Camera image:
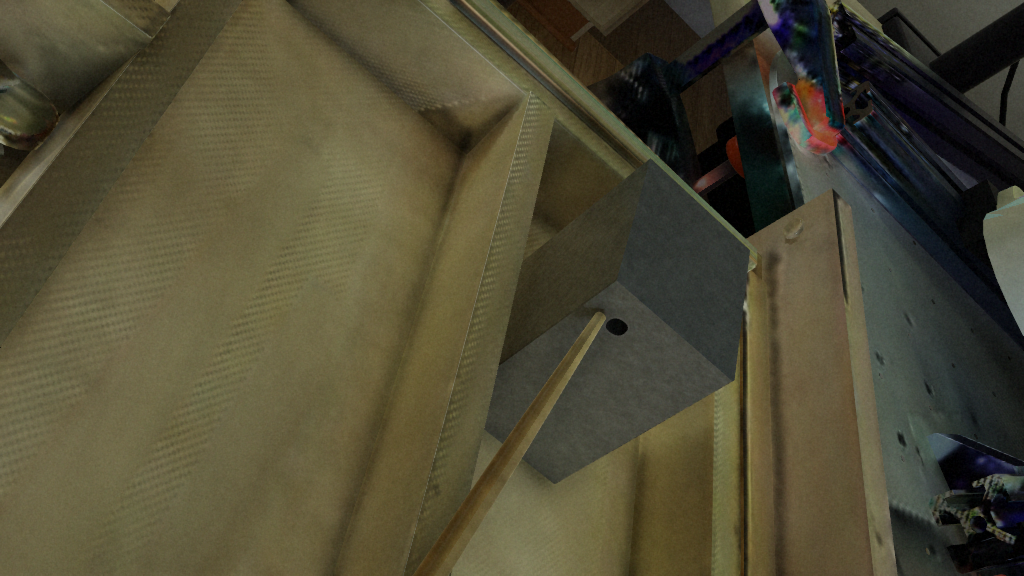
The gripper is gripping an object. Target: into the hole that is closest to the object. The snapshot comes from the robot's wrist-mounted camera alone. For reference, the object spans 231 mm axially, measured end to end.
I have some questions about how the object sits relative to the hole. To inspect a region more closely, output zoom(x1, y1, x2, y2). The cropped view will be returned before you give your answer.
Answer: zoom(540, 280, 670, 410)
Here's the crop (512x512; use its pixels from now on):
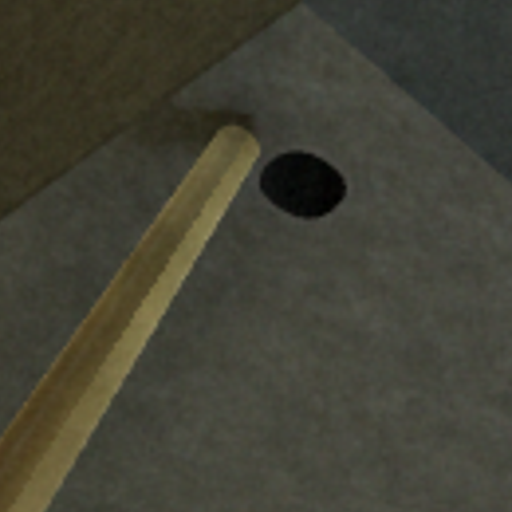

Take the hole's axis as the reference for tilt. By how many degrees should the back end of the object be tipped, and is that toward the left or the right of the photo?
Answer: 12°, toward the right.

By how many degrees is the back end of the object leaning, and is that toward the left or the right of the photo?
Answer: 12°, toward the left.

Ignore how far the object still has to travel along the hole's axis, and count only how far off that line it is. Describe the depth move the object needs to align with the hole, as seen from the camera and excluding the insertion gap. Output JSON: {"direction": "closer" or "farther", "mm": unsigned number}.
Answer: {"direction": "farther", "mm": 3.2}

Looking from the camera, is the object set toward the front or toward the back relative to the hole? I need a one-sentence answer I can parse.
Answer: It is set toward the front.

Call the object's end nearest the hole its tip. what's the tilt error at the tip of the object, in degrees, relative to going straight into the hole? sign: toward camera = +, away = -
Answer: +4°

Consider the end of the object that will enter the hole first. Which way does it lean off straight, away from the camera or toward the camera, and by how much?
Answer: Toward the camera, 4°
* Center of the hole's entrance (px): (302, 185)
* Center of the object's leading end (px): (238, 143)
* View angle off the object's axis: 46°
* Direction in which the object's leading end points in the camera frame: [0.46, -0.59, 0.67]
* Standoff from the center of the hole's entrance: 1.5 mm
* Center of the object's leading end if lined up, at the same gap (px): (298, 200)
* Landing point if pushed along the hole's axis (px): (242, 128)
